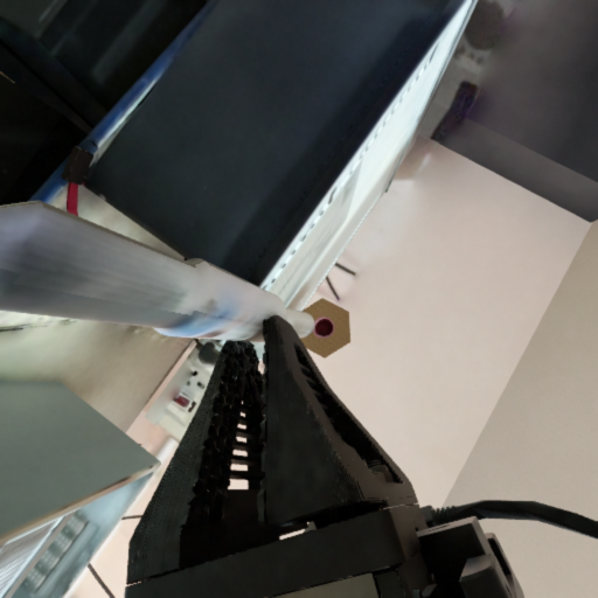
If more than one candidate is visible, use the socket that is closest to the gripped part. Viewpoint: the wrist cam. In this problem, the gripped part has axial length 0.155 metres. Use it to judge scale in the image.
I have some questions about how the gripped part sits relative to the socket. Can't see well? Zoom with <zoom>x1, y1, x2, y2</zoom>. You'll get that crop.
<zoom>230, 270, 350, 390</zoom>
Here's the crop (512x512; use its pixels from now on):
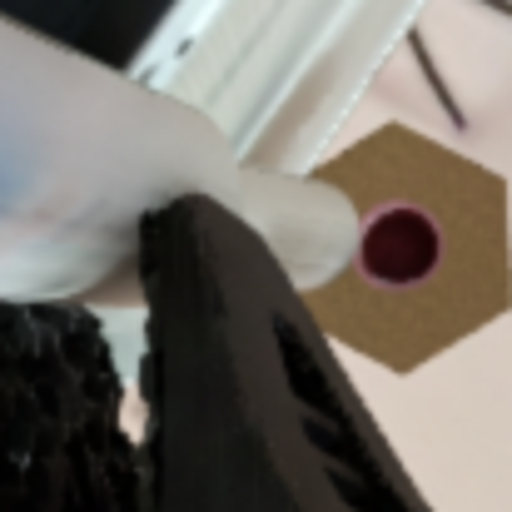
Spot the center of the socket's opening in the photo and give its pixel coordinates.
(397, 247)
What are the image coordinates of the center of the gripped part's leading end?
(304, 234)
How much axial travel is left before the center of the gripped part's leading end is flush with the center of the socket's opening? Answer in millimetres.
Unclear from nearly end-on: about 114 to 149 mm. A look from the side would help.
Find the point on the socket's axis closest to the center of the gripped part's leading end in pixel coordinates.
(353, 249)
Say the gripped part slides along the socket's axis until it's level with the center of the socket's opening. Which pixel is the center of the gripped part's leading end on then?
(368, 238)
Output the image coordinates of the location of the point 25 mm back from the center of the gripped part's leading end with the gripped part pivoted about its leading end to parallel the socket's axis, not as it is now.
(281, 233)
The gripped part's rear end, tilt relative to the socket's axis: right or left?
left
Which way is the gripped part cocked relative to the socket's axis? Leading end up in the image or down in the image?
down
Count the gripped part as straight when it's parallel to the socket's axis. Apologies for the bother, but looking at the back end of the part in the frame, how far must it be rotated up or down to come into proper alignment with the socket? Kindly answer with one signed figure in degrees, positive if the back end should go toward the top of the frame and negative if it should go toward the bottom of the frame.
-5°
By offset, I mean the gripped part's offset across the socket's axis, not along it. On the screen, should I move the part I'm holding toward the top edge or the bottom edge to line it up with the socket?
bottom
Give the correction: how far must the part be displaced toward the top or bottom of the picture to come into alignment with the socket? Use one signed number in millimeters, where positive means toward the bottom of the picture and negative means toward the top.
+2 mm
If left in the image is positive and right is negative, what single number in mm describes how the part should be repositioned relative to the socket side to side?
-7 mm
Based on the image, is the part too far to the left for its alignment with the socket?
Yes
